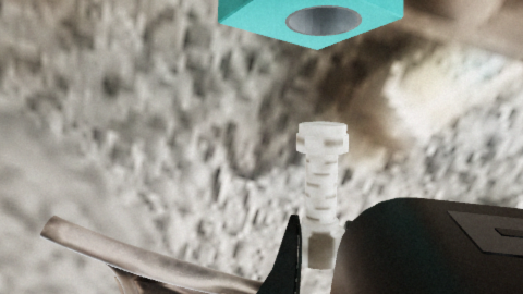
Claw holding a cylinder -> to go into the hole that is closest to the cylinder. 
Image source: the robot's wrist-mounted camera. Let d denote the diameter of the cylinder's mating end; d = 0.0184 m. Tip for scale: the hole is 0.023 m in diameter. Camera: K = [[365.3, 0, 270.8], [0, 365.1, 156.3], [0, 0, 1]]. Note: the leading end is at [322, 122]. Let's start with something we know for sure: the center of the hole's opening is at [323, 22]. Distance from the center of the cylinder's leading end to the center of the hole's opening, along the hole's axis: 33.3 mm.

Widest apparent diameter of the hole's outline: 69 px
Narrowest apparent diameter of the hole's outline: 27 px
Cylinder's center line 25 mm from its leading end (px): [320, 190]
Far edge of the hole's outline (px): [322, 34]
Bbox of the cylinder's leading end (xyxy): [299, 120, 346, 125]
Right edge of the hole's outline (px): [358, 21]
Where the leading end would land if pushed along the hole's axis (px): [324, 30]
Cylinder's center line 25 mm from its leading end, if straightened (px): [321, 192]

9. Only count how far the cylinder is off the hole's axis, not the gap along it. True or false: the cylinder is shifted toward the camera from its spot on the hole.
False

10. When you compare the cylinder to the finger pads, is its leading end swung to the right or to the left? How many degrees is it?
Left, 5°

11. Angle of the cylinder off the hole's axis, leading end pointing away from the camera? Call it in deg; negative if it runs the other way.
-13
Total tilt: 13°
